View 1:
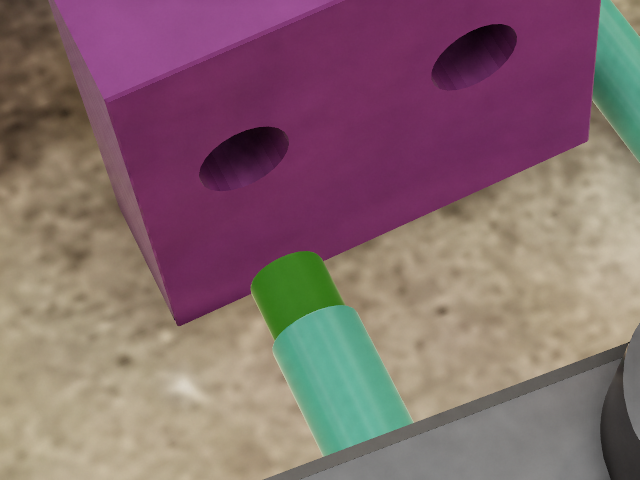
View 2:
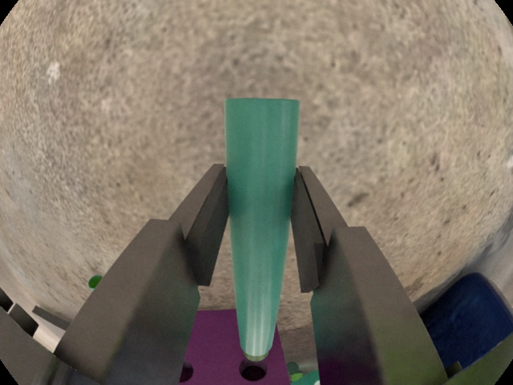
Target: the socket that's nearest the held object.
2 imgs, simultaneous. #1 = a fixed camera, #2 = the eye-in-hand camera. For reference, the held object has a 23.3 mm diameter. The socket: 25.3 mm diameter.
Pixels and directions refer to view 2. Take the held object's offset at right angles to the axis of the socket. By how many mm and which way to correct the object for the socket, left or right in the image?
3 mm left
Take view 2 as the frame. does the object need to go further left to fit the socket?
yes
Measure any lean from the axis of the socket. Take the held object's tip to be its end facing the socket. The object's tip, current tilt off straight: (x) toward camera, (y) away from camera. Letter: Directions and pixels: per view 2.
x
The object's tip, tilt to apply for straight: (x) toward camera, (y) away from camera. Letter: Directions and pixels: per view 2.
y
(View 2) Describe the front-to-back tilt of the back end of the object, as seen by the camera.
Leaning away from the camera
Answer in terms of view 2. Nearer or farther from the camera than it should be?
farther
